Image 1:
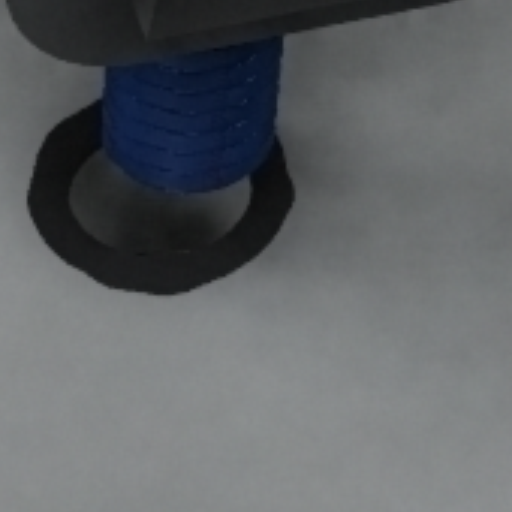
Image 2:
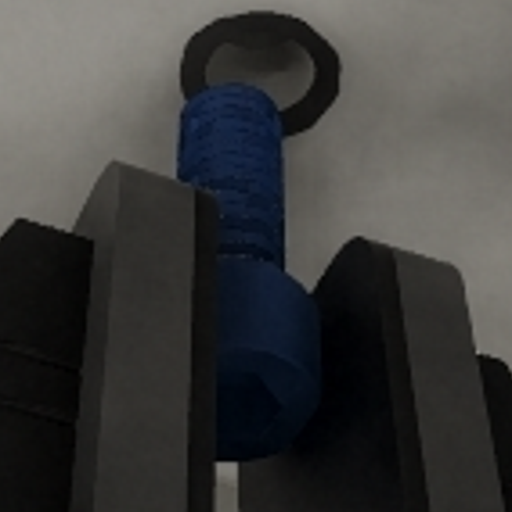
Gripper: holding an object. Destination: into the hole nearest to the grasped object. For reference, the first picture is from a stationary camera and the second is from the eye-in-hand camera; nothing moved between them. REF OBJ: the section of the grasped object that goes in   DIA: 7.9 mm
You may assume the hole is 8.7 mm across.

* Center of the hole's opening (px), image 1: (159, 185)
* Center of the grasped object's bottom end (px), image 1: (188, 133)
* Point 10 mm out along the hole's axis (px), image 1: (152, 39)
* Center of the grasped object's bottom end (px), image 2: (230, 121)
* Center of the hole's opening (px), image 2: (260, 77)
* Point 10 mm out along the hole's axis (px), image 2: (263, 156)
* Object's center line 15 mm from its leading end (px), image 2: (229, 264)
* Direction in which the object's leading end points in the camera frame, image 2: [-0.01, -0.68, 0.74]
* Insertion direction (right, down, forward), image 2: [-0.03, -0.62, 0.79]
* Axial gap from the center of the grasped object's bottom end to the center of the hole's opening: 0.0058 m
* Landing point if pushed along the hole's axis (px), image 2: (229, 77)
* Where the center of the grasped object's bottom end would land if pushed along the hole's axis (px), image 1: (191, 215)

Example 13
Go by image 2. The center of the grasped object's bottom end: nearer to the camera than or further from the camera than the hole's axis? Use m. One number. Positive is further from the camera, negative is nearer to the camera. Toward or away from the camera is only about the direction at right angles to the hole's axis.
-0.0001

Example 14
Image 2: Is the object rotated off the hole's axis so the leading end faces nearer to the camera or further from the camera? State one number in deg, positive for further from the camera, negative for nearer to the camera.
-4

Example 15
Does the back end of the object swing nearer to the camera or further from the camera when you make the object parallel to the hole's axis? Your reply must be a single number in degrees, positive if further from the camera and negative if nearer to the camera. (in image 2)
-4

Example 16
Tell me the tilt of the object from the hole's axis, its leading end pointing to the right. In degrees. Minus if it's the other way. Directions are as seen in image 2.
+1
